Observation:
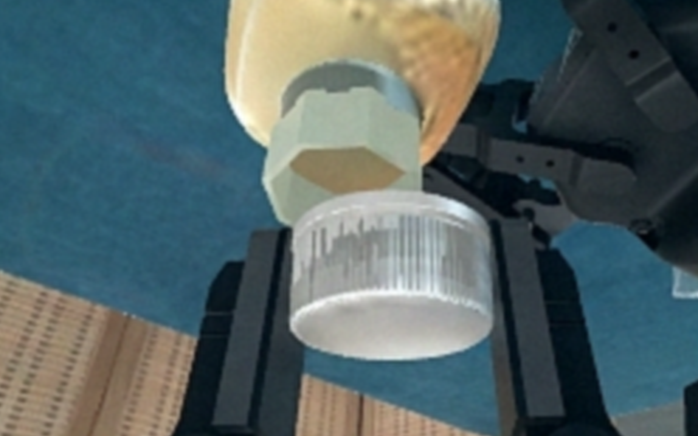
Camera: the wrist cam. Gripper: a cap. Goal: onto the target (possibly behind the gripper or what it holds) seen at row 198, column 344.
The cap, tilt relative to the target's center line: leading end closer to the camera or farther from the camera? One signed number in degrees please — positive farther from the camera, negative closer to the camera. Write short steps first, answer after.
Leading end at (392, 242)
10 mm back along its center line: (392, 291)
If it were straight, that would be at (391, 287)
The difference has a component of 4.4 px farther from the camera
At about 2.93 px/mm, that's 4.4 / 2.93 = 1.5 mm
Its tail end leans asin(1.5 / 10) = 9° that way, so its leading end points closer to the camera
=> -9
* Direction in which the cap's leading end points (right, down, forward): [-0.01, -0.89, 0.45]
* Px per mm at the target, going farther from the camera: 3.4
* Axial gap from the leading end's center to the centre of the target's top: 8.1 mm
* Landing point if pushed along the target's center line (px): (393, 209)
